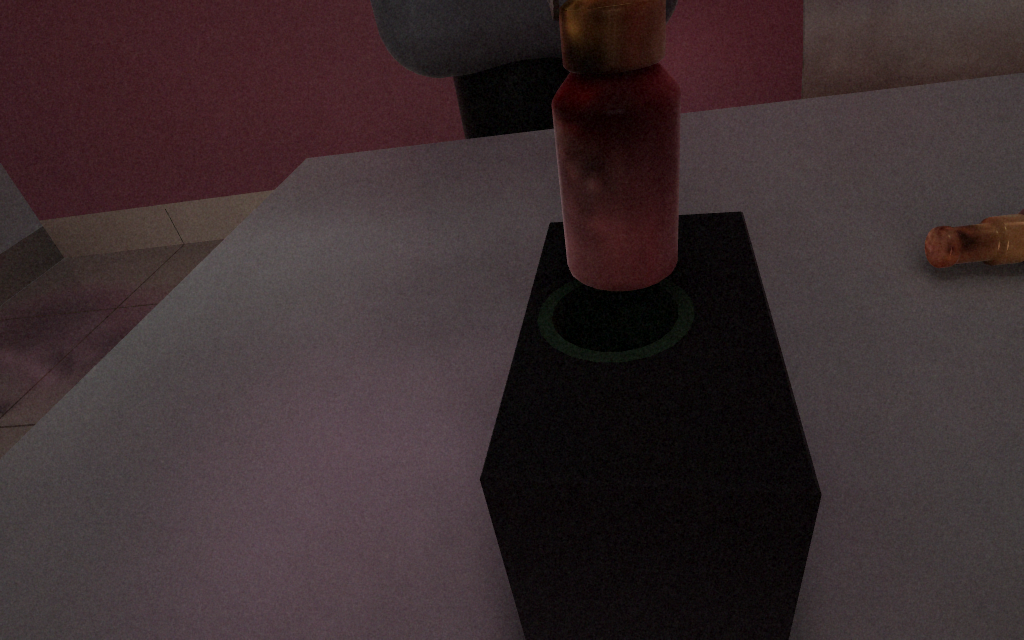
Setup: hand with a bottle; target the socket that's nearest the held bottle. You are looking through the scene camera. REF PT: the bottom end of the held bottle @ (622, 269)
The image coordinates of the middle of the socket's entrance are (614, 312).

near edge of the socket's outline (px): (616, 352)
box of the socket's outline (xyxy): [552, 278, 678, 351]
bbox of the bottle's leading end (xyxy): [569, 244, 676, 297]
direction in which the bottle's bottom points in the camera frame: [0.14, 0.82, 0.55]
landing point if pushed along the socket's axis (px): (623, 297)
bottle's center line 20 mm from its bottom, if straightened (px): (616, 160)
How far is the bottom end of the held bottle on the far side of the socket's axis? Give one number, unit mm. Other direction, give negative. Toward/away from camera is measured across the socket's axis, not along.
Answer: 4.2
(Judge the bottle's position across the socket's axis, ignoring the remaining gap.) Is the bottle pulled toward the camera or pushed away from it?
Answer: pushed
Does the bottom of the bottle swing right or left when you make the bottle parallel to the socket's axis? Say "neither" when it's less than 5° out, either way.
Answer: neither
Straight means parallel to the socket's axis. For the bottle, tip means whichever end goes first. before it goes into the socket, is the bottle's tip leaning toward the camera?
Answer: yes
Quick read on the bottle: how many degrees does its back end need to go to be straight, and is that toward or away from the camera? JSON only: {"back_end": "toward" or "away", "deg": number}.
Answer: {"back_end": "toward", "deg": 2}
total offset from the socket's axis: 4.6 mm
